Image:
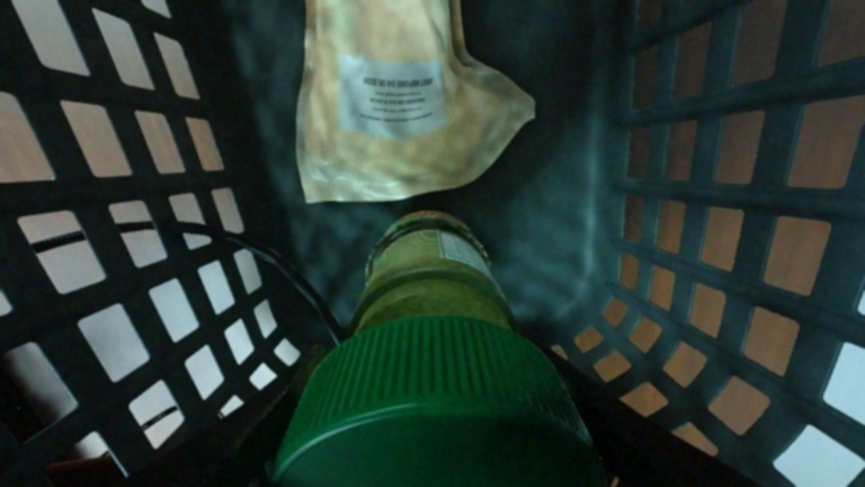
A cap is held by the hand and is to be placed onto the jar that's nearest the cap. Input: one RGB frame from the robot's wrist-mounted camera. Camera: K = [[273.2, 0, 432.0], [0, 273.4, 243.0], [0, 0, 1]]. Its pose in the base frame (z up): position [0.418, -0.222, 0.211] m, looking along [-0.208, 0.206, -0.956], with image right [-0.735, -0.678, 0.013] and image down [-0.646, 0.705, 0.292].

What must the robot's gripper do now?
Tilt the cap's tail end 6° closer to the camera, pivoting on its leading end. Shift the cap 4.5 mm farther from the camera. Then guide it straight on.
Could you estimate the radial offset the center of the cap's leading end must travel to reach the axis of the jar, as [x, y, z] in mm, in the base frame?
[-3.3, 3.1, 0.0]
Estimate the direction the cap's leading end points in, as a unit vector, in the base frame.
[0.08, -0.07, -0.99]
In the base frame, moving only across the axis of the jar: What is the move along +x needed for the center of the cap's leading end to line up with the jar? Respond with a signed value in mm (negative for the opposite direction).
-3.3
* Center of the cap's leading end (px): (434, 417)
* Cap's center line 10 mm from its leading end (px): (436, 461)
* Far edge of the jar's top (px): (436, 438)
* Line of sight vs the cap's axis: 56°
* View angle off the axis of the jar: 42°
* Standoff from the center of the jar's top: 20.7 mm
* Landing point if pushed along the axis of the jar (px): (433, 361)
